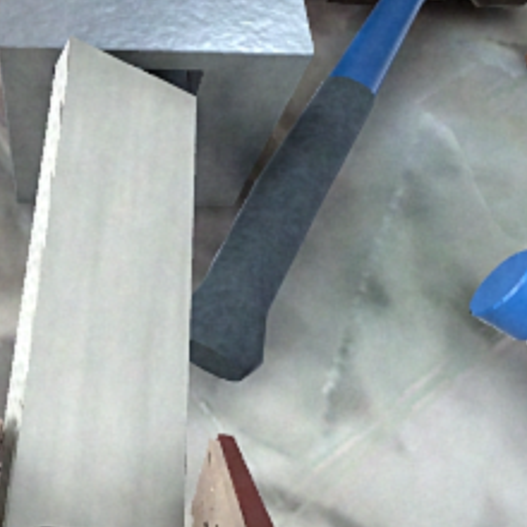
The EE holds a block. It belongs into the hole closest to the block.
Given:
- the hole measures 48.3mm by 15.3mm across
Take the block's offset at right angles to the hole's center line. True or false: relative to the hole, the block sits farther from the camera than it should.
False

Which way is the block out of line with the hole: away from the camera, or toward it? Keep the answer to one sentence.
It is out of line toward the camera.

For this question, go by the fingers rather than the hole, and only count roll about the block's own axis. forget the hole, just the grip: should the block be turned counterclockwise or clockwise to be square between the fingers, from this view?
counterclockwise

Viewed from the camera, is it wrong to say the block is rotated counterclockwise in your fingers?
Yes

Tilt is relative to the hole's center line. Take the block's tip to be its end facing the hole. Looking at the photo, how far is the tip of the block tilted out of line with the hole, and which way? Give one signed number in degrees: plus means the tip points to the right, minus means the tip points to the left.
6°

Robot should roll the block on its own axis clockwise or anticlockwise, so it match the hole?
anticlockwise

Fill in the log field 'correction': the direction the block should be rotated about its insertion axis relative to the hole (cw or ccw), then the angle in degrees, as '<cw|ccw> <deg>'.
ccw 22
